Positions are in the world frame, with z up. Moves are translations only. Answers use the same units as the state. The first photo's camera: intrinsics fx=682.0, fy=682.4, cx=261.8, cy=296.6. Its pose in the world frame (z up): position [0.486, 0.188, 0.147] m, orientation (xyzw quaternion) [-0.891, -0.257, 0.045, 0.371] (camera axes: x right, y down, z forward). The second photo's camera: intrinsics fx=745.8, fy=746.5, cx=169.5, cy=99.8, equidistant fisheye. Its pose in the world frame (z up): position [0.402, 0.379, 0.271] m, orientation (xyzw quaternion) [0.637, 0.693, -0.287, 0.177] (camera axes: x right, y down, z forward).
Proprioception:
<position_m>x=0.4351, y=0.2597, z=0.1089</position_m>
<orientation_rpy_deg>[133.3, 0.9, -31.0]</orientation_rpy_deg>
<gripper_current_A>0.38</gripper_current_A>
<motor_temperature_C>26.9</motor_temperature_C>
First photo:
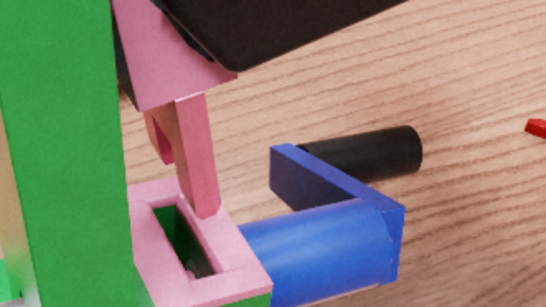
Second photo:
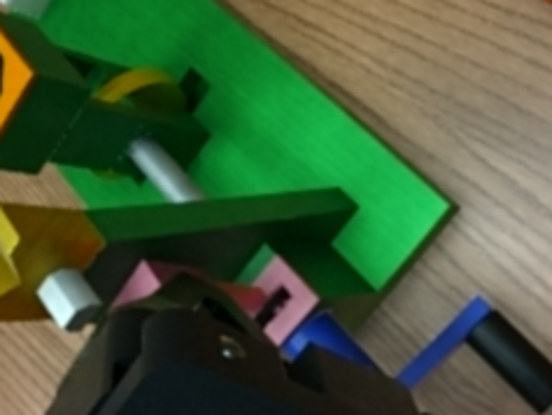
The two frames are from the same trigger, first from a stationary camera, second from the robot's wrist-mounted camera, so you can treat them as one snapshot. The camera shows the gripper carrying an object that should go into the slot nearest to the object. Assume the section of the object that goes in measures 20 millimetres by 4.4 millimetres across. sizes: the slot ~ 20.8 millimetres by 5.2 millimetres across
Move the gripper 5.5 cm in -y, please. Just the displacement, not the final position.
x=0.0000, y=-0.0550, z=0.0000

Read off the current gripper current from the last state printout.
0.38 A

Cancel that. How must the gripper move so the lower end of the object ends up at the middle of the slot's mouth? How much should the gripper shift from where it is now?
x=0.0000, y=-0.0006, z=-0.0109
